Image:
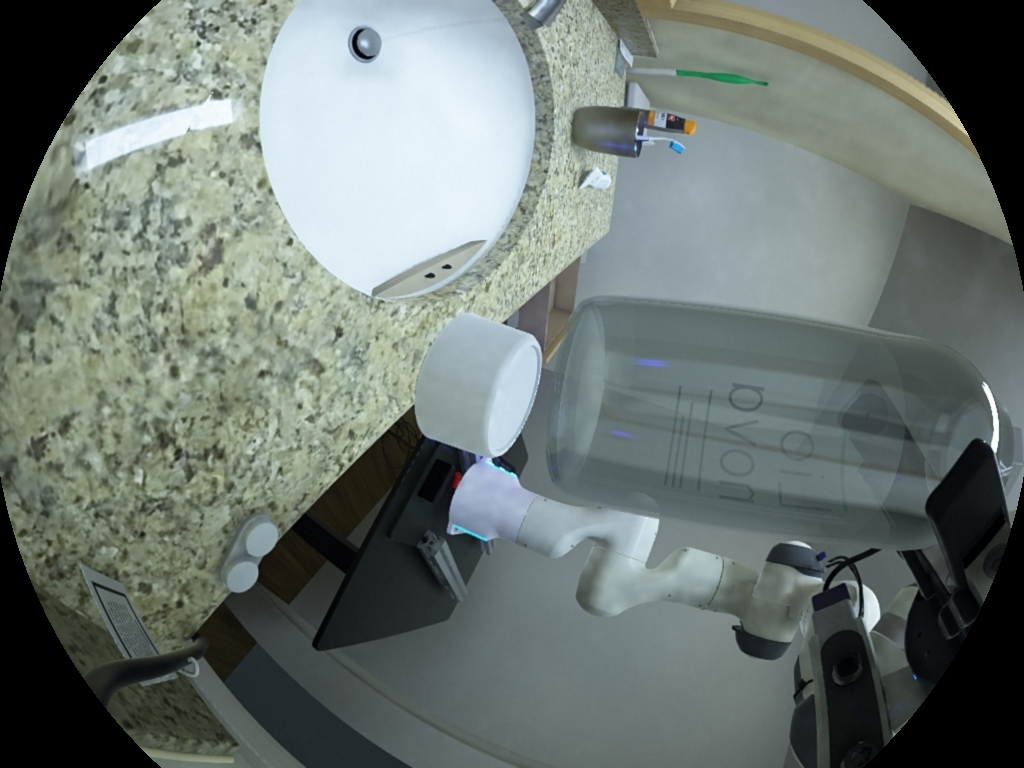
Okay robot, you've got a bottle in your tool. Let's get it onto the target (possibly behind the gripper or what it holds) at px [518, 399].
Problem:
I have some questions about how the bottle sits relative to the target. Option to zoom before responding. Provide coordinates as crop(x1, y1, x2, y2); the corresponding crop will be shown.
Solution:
crop(484, 220, 1024, 760)
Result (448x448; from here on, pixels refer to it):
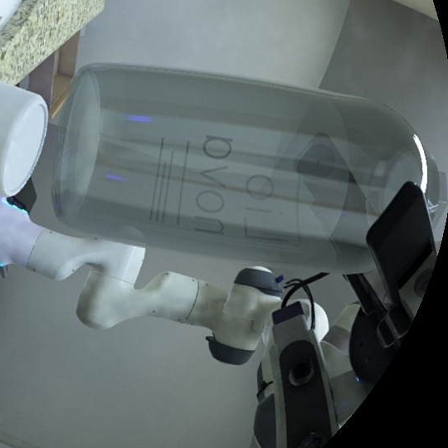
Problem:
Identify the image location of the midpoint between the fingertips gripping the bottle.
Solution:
(336, 162)
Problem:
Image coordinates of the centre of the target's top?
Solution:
(28, 148)
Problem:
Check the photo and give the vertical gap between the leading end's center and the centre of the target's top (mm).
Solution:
12.8 mm
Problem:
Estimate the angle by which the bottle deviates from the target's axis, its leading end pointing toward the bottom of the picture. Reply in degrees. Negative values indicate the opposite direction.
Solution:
9
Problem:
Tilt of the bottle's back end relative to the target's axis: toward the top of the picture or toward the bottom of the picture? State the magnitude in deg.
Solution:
Up, 9°
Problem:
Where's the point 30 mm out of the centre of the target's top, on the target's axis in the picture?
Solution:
(120, 180)
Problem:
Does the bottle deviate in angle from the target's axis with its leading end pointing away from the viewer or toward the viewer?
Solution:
Away
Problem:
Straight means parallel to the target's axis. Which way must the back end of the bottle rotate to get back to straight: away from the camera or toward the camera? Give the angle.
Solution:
Away from the camera, 5°
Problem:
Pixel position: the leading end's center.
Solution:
(77, 145)
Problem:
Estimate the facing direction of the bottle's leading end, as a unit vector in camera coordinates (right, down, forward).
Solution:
[-0.90, -0.13, 0.41]
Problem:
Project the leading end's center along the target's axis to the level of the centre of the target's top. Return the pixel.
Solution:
(42, 133)
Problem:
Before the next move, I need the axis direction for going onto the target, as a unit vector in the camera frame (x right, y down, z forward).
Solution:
[-0.90, -0.30, 0.33]
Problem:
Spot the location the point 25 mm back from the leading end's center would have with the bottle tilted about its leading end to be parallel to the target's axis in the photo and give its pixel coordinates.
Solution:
(148, 168)
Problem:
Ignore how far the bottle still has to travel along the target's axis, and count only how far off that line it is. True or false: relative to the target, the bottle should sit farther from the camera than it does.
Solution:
False
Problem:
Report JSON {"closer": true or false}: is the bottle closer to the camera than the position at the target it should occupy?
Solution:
{"closer": false}
